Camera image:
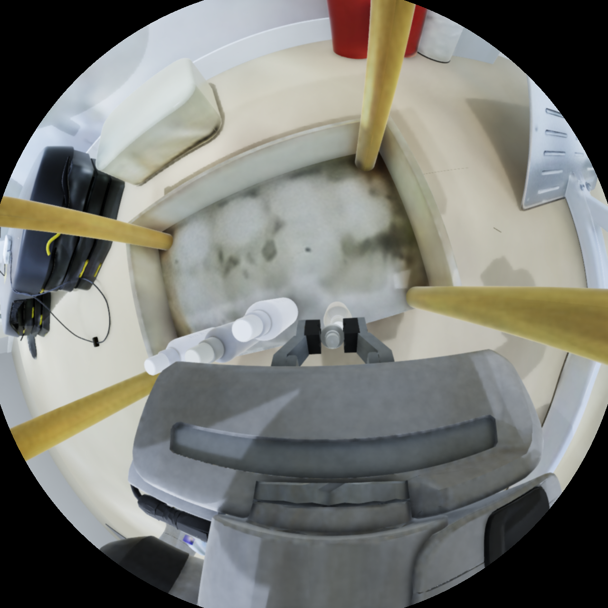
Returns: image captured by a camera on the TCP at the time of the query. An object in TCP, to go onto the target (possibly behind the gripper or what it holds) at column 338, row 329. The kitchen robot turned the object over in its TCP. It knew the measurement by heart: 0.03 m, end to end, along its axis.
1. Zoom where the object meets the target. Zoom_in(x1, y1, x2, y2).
zoom_in(280, 290, 380, 390)
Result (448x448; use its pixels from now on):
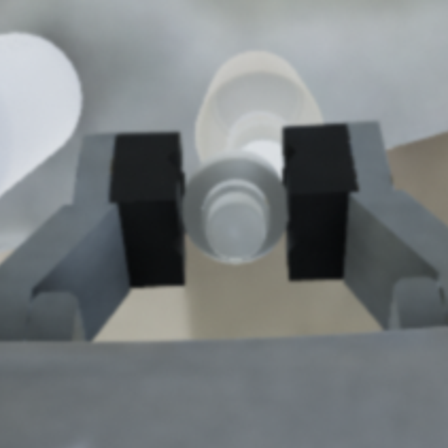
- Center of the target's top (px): [263, 174]
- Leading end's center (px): [235, 198]
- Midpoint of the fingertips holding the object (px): [232, 154]
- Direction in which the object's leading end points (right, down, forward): [0.12, 0.00, 0.99]

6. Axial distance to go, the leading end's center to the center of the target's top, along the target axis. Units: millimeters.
Hard to tell when looking along the axis: about 0 to 16 mm. A side view would help.
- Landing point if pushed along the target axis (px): [235, 195]
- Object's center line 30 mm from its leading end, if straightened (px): [231, 245]

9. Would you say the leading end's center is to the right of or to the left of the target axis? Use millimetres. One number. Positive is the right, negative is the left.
-4.4

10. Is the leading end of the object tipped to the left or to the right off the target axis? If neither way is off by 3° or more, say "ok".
ok

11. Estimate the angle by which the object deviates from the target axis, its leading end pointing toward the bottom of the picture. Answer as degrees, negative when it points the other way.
+3.6

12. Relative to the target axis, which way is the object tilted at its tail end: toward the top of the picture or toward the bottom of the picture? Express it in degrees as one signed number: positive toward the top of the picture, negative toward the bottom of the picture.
+3.6

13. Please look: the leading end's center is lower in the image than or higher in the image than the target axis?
Lower
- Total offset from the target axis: 5.6 mm
